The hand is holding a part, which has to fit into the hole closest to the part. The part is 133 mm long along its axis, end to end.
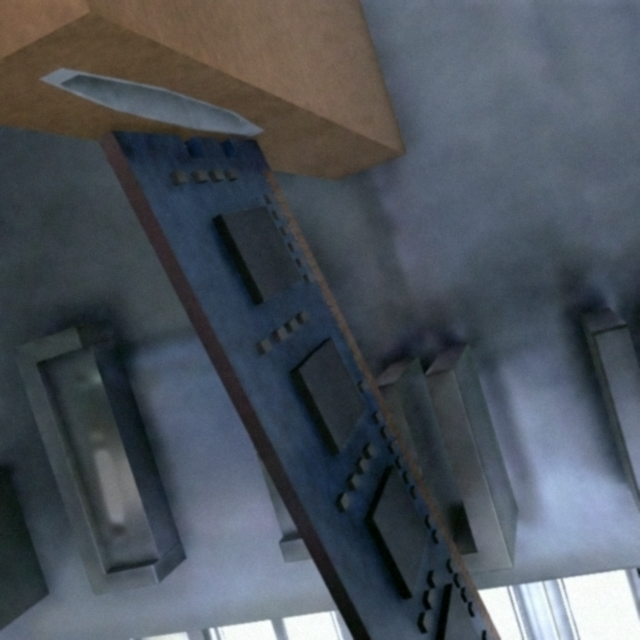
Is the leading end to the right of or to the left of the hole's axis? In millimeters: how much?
right, 0.2 mm
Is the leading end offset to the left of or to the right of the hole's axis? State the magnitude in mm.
right, 0.2 mm
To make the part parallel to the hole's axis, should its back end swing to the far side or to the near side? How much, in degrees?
near side, 1°
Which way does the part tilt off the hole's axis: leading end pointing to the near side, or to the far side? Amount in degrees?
near side, 1°
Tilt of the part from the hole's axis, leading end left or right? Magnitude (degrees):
left, 9°
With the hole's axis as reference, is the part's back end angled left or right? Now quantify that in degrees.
right, 9°
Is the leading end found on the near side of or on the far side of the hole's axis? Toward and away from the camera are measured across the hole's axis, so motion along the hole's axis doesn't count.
far side
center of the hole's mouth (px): (182, 111)
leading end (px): (193, 139)
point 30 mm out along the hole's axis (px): (285, 432)
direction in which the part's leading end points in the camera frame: [-0.44, -0.89, -0.08]
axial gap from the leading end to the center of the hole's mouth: 1.7 mm
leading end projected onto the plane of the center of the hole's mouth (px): (188, 122)
